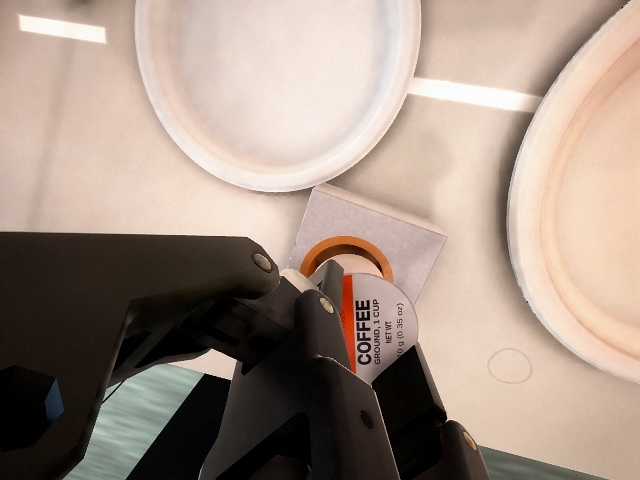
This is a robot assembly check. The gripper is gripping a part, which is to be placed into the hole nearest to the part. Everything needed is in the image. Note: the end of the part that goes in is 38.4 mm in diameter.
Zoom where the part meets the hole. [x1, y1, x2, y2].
[250, 170, 450, 370]
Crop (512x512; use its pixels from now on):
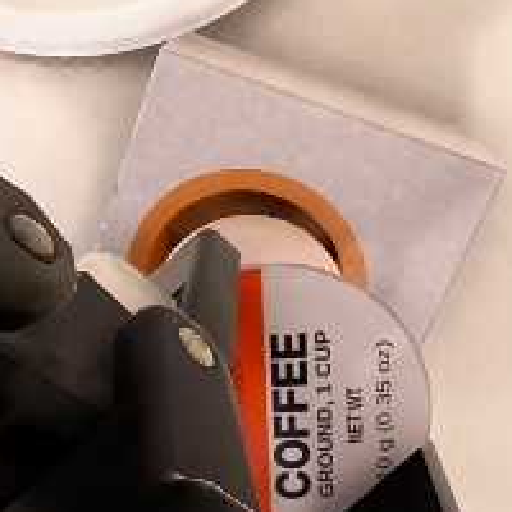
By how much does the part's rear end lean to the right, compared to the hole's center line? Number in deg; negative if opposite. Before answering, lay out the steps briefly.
Leading end at [248, 306]
30 mm back along its center line: [261, 371]
If it were straight, that would be at [235, 384]
The difference has a component of 23.0 px to the right
At about 6.22 px/mm, that's 23.0 / 6.22 = 3.7 mm
Its rear end leans asin(3.7 / 30) = 7° that way, so its leading end points to the left
So: 7
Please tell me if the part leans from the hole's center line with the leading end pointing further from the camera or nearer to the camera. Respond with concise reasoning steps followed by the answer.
Leading end at [248, 306]
30 mm back along its center line: [261, 371]
If it were straight, that would be at [235, 384]
The difference has a component of 16.8 px nearer to the camera
At about 5.48 px/mm, that's 16.8 / 5.48 = 3.1 mm
Its rear end leans asin(3.1 / 30) = 6° that way, so its leading end points further from the camera
So: further
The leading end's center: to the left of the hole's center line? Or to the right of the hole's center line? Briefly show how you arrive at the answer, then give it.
Leading end at [248, 306], hole at [243, 285]
Gap along the axis ≈ 10.9 mm
Pushed straight in, it lands at [251, 285]
Its miss has a component of 8.0 px to the right
Scale that way ≈ 4.72 px/mm
Offset = 8.0 / 4.72 = 1.7 mm
So: right
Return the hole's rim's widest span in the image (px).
199 px
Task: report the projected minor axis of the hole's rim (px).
182 px
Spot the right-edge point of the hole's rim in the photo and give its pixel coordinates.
[343, 303]
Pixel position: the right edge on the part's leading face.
[342, 320]
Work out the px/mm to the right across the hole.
4.7
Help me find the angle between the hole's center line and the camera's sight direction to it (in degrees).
24°
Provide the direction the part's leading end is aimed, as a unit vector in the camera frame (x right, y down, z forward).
[0.02, -0.19, 0.98]
